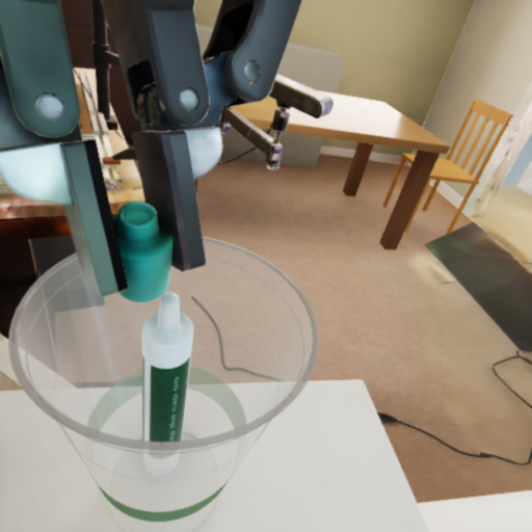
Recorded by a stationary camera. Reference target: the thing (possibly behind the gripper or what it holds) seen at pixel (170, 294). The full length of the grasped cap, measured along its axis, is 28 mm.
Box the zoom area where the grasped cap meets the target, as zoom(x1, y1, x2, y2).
zoom(90, 210, 250, 370)
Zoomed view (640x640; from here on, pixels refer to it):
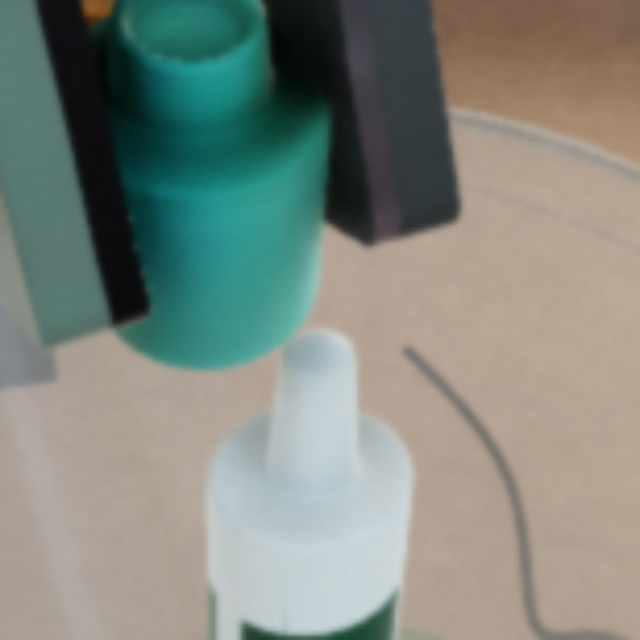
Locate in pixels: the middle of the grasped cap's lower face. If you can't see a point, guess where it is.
[207, 279]
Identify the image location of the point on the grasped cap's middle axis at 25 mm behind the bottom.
[190, 44]
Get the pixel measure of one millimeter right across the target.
12.3
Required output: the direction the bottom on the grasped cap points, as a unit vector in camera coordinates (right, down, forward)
[-0.19, 0.65, 0.73]
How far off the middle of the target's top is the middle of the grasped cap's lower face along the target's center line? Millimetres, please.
8 mm
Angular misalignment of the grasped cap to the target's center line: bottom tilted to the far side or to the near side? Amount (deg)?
far side, 13 degrees
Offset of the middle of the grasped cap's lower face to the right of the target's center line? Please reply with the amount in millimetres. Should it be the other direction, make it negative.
-9
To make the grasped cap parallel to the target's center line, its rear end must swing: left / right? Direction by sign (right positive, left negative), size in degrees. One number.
2
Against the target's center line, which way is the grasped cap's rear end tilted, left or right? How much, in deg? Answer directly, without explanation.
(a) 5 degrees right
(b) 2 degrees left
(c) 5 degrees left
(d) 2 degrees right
b
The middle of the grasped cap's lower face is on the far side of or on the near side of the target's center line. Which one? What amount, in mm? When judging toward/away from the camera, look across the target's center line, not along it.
near side, 2 mm
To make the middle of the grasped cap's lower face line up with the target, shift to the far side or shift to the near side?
far side
